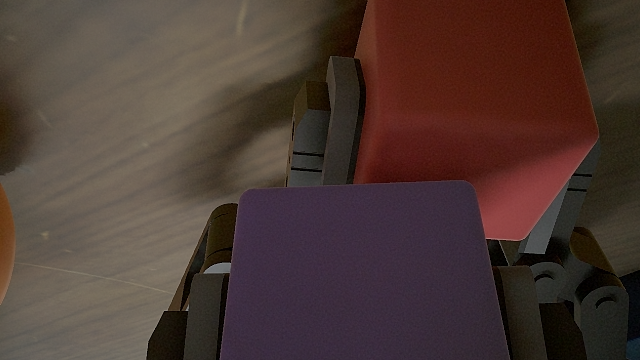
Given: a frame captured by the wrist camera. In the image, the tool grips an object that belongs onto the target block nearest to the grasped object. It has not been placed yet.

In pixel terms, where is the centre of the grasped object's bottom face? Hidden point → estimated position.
(358, 253)

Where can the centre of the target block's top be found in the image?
(464, 191)

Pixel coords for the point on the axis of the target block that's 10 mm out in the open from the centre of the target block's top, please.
(470, 234)

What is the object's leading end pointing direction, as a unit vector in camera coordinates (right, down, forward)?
[0.01, -0.70, 0.71]

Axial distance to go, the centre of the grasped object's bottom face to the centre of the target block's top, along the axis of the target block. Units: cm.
1.36 cm

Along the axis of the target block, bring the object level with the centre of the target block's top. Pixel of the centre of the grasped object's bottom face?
(357, 194)

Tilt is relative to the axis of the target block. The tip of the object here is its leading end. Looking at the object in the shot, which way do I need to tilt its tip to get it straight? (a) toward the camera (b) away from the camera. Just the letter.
a

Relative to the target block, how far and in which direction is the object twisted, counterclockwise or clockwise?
It's twisted 10.2° counterclockwise.

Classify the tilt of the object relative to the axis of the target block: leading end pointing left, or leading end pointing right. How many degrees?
1.4° left
